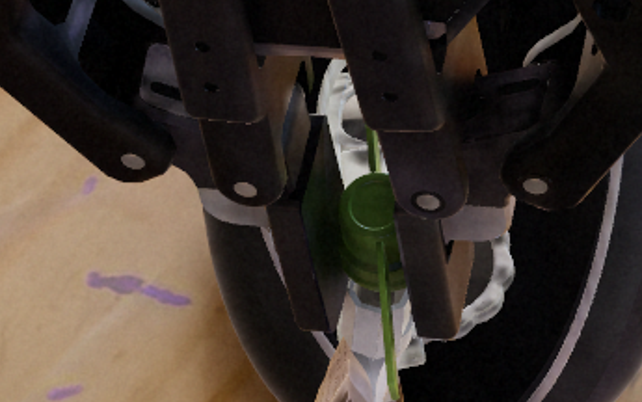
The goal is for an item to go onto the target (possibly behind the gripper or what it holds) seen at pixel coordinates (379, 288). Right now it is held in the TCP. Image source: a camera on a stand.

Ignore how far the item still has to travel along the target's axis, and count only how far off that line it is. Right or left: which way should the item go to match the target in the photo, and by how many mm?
Left, 0.7 mm
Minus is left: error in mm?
0.7 mm
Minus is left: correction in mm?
-0.7 mm
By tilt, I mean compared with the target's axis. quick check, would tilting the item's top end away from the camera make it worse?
no
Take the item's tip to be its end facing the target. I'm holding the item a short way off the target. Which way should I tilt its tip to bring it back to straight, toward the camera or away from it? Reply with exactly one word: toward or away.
toward
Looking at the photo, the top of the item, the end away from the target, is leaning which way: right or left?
left
